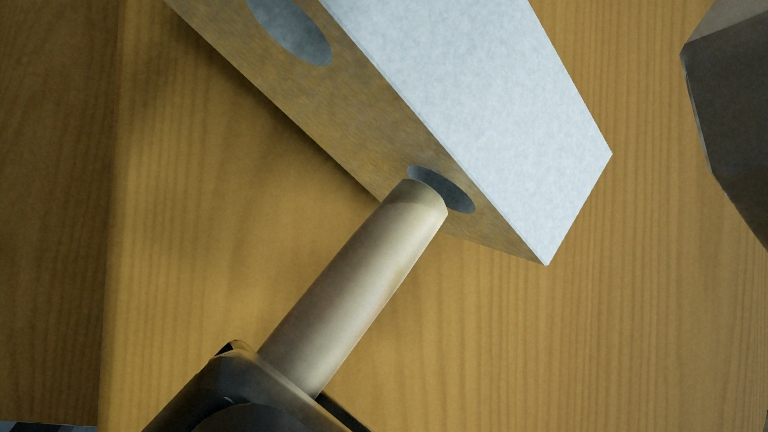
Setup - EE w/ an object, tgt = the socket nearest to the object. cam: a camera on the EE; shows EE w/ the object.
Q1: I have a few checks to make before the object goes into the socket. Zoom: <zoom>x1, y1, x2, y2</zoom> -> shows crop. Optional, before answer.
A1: <zoom>240, 70, 600, 430</zoom>
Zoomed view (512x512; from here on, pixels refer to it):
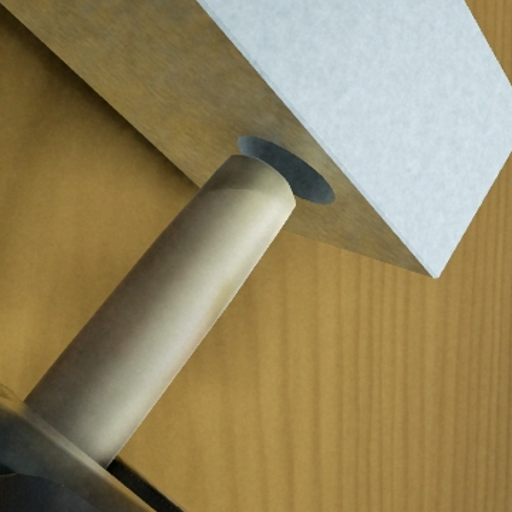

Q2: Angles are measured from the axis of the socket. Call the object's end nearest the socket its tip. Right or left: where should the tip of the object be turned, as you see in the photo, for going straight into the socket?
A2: left

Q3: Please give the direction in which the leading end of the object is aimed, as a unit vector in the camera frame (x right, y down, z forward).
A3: [0.61, -0.76, 0.21]

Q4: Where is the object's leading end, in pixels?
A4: (268, 173)

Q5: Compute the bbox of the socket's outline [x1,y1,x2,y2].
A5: [237, 135, 335, 204]

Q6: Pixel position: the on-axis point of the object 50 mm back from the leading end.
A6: (71, 425)

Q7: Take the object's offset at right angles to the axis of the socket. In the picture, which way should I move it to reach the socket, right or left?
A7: right

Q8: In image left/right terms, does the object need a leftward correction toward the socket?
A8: No

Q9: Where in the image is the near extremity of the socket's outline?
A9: (296, 155)

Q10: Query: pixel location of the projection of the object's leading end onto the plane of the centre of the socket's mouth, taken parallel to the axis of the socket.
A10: (274, 163)

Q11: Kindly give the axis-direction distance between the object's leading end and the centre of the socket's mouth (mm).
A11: 1.9 mm

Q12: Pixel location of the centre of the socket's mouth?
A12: (285, 171)
